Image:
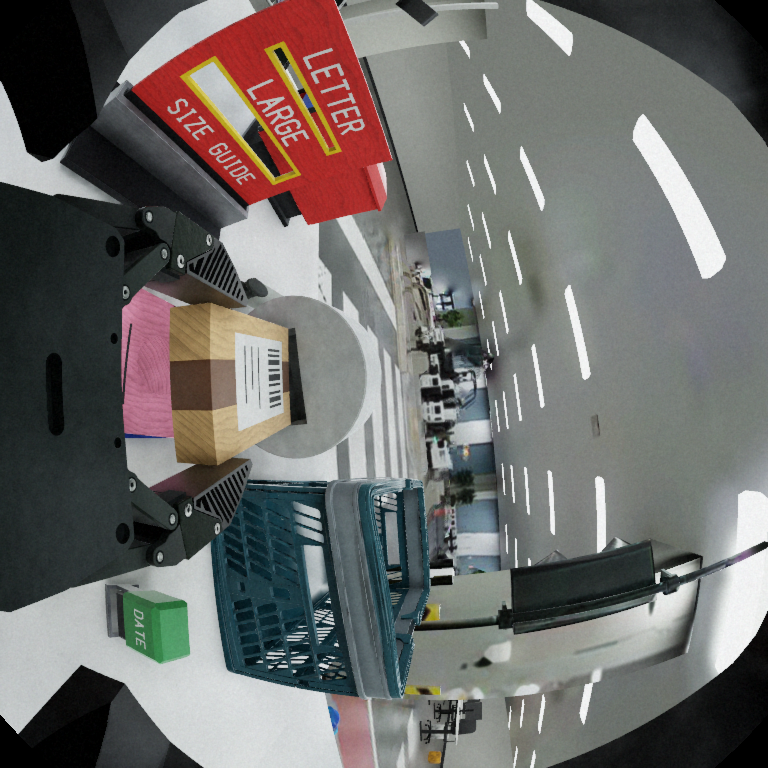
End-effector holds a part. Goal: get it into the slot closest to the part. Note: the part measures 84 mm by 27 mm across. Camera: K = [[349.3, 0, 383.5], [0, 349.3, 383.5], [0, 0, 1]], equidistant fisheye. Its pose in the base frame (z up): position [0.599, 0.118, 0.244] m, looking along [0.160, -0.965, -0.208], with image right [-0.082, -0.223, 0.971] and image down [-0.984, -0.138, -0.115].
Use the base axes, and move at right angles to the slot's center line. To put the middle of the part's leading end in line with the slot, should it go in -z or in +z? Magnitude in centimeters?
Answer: 0.96 cm +z
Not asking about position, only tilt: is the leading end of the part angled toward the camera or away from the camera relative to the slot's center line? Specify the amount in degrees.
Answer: 10 degrees away
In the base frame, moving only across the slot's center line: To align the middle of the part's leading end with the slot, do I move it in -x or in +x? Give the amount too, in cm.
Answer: 0.21 cm -x
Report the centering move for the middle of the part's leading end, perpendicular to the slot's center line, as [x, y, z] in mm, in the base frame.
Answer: [-2.1, -0.4, 9.6]
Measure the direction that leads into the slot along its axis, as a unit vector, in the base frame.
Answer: [0.19, -0.98, 0.00]
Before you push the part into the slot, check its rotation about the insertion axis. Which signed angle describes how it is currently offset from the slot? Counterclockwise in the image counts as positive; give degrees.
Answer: -6°
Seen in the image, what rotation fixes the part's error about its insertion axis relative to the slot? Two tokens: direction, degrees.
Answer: anticlockwise 6
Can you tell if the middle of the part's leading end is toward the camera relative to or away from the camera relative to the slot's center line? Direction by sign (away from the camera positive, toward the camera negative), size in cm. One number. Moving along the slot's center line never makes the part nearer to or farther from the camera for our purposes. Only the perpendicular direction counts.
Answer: 0.97
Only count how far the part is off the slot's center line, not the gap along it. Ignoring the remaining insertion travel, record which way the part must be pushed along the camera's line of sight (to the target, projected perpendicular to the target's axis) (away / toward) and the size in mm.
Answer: Toward, 9.7 mm
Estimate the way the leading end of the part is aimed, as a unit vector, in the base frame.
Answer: [0.21, -0.96, -0.17]
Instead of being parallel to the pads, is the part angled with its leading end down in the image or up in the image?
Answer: Up
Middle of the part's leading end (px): [274, 376]
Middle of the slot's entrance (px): [286, 377]
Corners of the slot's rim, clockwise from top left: [268, 333], [295, 327], [307, 424], [279, 426]
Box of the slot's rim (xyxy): [268, 327, 307, 426]
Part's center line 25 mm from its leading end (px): [264, 377]
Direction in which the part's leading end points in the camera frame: [0.03, -0.05, 1.00]
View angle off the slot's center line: 28 degrees
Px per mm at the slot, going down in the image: 1.1
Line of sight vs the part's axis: 20 degrees
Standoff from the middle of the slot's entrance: 0.47 cm
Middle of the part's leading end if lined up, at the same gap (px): [284, 377]
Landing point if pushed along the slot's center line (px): [277, 376]
